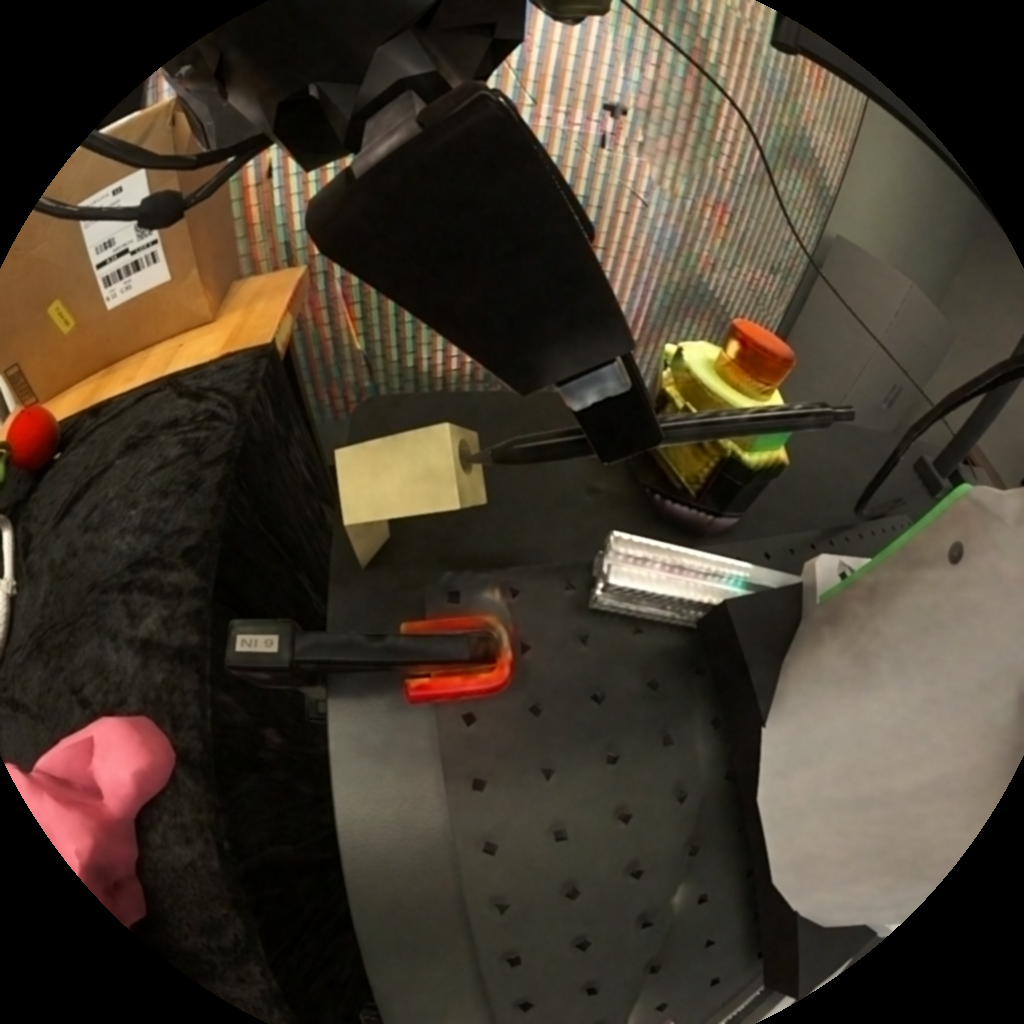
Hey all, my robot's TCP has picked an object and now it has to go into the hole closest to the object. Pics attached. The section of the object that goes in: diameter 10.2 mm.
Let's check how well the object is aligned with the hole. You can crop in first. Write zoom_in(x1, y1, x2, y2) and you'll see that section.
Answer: zoom_in(430, 380, 580, 530)
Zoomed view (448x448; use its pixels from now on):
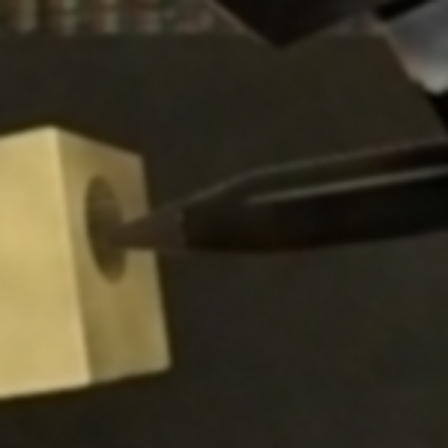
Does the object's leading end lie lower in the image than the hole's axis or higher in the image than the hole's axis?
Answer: lower
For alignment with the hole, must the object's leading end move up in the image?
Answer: yes
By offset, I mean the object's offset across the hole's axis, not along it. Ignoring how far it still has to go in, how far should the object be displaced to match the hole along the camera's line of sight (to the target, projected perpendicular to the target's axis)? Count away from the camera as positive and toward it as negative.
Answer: +5 mm
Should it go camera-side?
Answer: No.
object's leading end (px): (109, 239)
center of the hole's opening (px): (106, 229)
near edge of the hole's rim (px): (86, 233)
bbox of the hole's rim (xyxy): [84, 174, 126, 284]
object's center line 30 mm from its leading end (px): (357, 199)
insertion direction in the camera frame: [-0.96, 0.12, 0.25]
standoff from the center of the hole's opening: 2 mm
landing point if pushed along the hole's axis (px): (92, 242)
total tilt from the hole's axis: 1°
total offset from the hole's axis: 6 mm
